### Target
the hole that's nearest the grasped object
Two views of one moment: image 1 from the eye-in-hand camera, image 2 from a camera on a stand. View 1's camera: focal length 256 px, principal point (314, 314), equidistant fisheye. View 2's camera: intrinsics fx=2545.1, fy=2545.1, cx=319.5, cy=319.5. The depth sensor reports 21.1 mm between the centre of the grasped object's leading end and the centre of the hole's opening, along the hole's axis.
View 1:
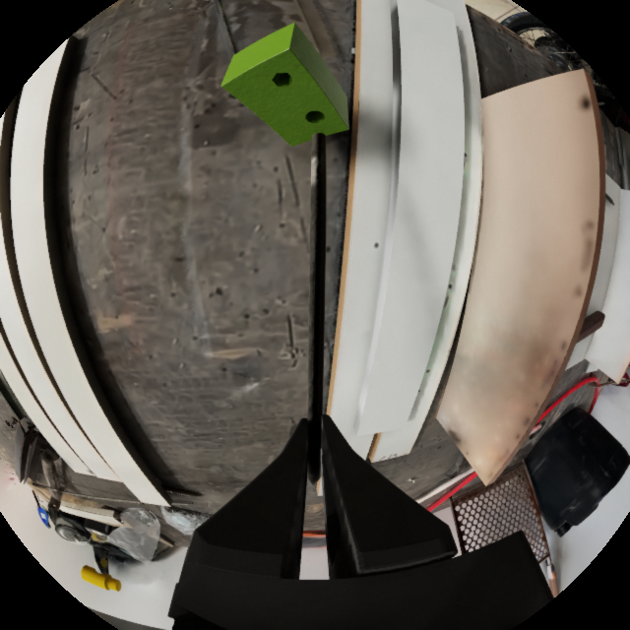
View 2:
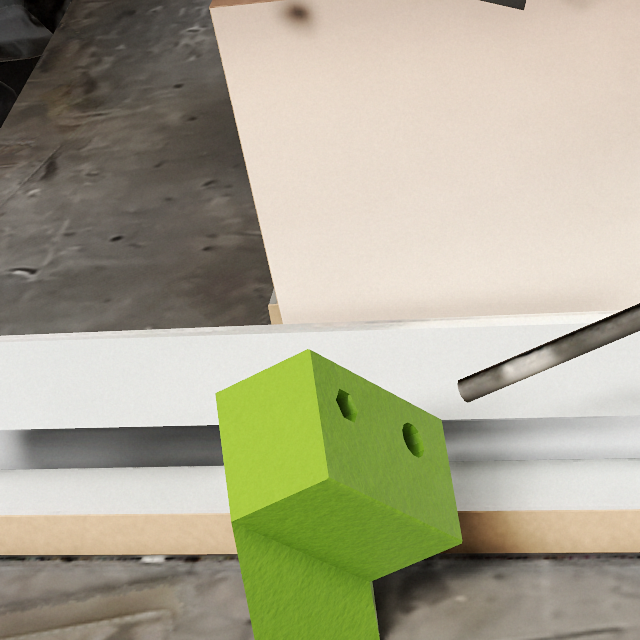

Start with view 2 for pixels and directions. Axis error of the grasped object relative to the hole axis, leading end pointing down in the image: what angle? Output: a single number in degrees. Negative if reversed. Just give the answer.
-1

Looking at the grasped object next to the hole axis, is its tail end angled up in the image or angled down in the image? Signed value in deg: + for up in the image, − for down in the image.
-1

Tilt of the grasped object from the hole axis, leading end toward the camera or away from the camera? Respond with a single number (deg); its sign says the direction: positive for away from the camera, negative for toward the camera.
-1

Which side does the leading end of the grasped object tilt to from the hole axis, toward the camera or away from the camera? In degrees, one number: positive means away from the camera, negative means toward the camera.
-1

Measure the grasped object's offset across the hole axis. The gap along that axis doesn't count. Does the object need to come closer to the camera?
No.

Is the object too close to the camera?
Yes.

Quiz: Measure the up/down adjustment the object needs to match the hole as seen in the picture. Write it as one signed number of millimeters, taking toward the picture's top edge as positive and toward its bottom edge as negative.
-6.5 mm

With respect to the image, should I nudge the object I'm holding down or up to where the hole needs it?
down

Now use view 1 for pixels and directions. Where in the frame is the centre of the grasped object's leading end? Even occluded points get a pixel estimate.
(319, 137)

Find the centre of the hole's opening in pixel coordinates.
(315, 117)

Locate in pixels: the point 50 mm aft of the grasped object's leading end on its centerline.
(317, 230)

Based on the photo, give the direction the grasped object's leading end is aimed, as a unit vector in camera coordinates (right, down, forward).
[0.01, -1.00, -0.01]

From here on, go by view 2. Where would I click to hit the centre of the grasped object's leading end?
(464, 391)

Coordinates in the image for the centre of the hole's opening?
(413, 439)

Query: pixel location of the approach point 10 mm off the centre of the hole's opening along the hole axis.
(442, 426)

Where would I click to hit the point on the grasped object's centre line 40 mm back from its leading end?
(590, 337)

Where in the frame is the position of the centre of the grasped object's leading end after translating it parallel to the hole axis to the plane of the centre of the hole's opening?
(401, 419)

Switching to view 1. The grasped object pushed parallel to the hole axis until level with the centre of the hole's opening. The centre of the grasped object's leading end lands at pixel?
(319, 109)

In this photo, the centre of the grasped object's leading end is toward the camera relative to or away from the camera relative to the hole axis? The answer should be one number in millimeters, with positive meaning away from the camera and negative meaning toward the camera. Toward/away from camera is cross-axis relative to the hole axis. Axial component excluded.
-6.3

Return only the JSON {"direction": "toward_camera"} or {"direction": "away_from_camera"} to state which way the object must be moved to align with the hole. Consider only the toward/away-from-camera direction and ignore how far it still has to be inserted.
{"direction": "away_from_camera"}

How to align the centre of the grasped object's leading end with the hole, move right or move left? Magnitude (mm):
left, 2.3 mm

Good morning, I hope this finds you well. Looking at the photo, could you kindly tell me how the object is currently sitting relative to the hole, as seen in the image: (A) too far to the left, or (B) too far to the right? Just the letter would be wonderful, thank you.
B

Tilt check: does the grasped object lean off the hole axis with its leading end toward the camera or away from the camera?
toward

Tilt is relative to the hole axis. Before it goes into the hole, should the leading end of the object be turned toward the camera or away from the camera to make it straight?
away
